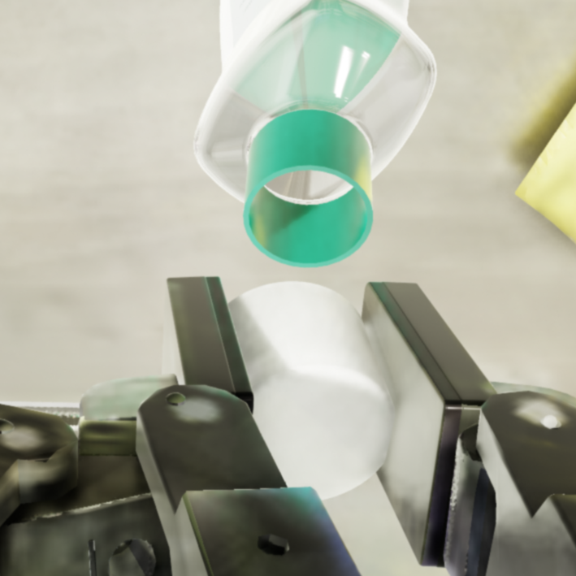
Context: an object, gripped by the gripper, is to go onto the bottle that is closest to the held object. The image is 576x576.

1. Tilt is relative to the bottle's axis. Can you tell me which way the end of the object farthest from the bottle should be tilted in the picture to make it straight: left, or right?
Left
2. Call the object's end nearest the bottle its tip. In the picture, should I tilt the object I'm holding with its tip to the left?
No
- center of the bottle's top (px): (307, 218)
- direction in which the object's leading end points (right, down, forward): [-0.02, -0.54, 0.84]
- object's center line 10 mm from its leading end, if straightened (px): (280, 401)
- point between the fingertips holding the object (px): (280, 357)
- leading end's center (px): (282, 349)
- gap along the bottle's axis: 32.1 mm
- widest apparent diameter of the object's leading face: 168 px
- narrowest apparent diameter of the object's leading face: 130 px
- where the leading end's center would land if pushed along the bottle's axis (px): (289, 211)
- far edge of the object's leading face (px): (282, 413)
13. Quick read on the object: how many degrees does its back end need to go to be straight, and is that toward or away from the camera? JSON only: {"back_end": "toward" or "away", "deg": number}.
{"back_end": "away", "deg": 6}
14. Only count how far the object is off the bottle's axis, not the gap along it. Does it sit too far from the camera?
No.
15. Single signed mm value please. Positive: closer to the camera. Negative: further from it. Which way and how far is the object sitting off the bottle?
1.3
